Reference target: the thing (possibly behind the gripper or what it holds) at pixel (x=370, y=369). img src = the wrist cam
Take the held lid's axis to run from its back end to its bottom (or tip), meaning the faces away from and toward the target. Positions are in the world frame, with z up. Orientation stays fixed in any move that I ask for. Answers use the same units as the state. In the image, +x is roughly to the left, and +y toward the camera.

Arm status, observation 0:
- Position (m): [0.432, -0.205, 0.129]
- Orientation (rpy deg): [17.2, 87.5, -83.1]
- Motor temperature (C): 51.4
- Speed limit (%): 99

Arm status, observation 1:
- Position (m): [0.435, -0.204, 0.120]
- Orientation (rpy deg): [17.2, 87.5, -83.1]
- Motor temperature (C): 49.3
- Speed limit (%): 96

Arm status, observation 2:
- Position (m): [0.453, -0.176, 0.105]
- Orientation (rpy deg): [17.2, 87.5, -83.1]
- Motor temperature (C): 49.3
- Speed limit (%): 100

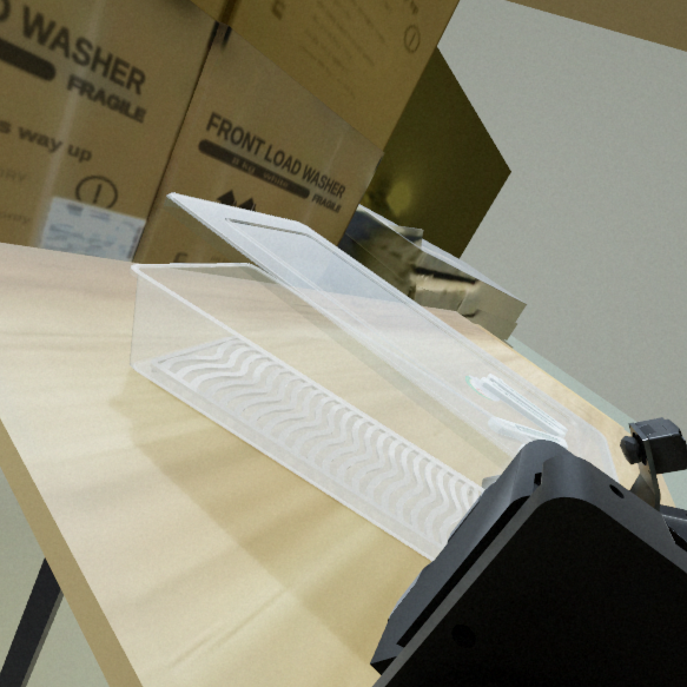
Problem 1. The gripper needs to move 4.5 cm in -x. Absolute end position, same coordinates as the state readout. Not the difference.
[0.408, -0.176, 0.105]
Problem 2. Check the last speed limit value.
100%
